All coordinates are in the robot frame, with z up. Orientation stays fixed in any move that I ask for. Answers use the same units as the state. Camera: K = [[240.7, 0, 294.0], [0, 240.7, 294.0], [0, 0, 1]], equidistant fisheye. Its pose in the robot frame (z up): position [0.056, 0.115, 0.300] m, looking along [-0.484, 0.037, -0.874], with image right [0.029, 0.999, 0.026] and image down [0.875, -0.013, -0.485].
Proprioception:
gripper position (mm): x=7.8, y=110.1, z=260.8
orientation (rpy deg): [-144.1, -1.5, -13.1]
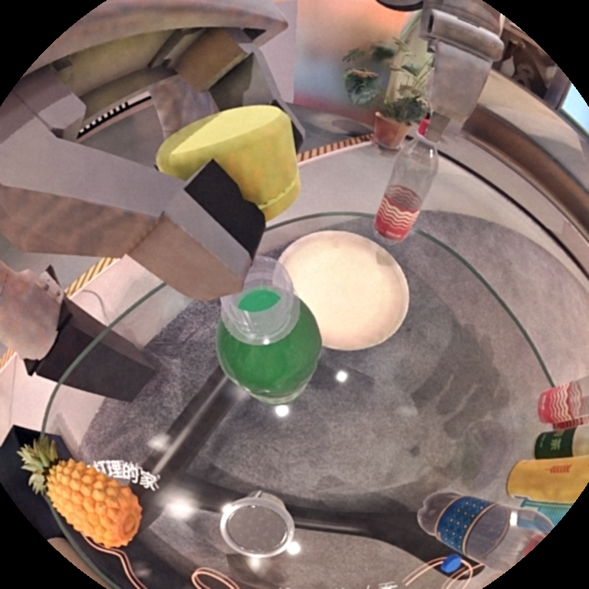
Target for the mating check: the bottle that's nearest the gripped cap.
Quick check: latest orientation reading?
[-144.1, -1.5, -13.1]
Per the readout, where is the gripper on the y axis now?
110.1
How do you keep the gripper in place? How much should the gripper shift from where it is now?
x=0.0, y=0.0, z=0.0
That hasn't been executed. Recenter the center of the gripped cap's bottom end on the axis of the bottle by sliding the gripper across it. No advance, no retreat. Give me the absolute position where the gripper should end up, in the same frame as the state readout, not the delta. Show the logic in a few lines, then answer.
Now at x=7.8, y=110.1, z=260.8
Move by x=6.5, y=0.9, z=0.0
x: 7.8 + 6.5 = 14.3
y: 110.1 + 0.9 = 111.0
z: 260.8 + 0.0 = 260.8
Answer: x=14.3, y=111.0, z=260.8
